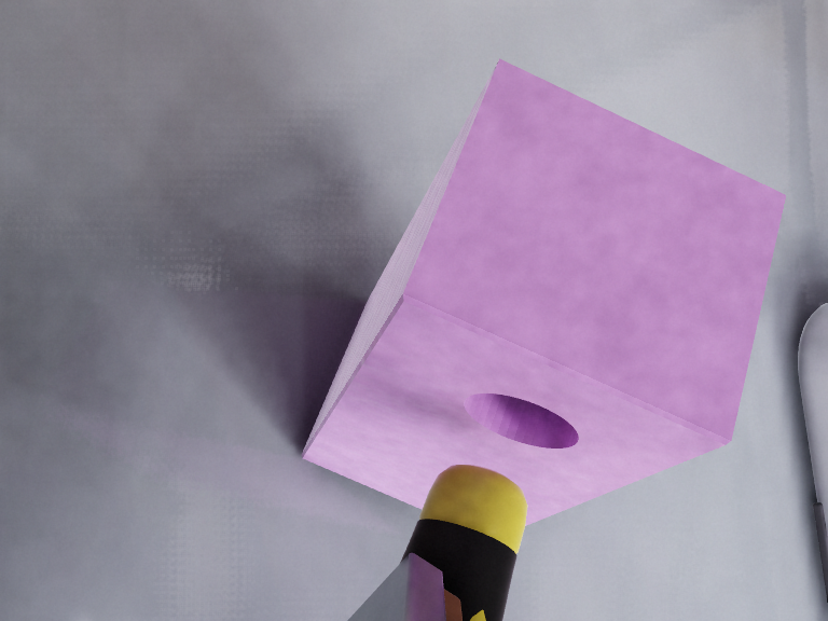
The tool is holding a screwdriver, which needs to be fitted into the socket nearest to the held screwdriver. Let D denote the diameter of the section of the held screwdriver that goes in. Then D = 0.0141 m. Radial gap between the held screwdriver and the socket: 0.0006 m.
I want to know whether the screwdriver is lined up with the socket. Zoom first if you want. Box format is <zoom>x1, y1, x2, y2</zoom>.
<zoom>380, 301, 700, 621</zoom>
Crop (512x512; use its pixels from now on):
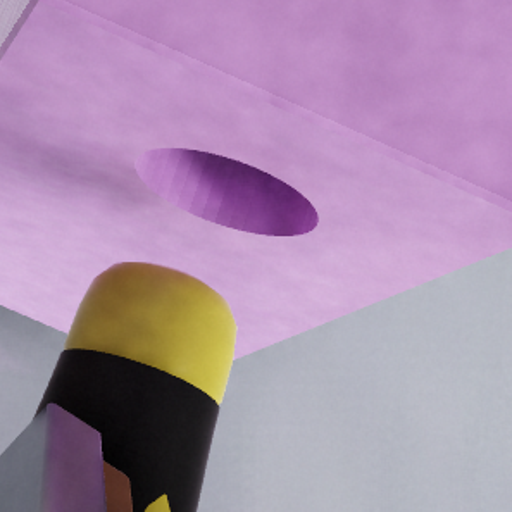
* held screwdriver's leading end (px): (173, 277)
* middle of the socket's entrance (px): (225, 193)
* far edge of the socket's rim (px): (214, 223)
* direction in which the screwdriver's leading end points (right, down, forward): [0.33, -0.85, 0.41]

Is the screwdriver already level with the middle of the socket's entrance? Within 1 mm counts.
no
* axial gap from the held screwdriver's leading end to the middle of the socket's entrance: 5.9 mm
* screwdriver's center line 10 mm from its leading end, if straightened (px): (135, 390)
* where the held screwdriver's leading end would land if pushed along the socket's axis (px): (194, 214)

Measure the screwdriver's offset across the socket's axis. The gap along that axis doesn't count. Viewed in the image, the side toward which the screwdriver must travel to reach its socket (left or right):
Right

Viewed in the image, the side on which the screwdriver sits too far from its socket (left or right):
Left

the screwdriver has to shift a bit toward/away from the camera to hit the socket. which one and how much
toward, 7.3 mm

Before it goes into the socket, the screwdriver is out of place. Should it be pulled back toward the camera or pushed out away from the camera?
Pulled back

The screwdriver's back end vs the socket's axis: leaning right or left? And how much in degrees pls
right, 0.6°
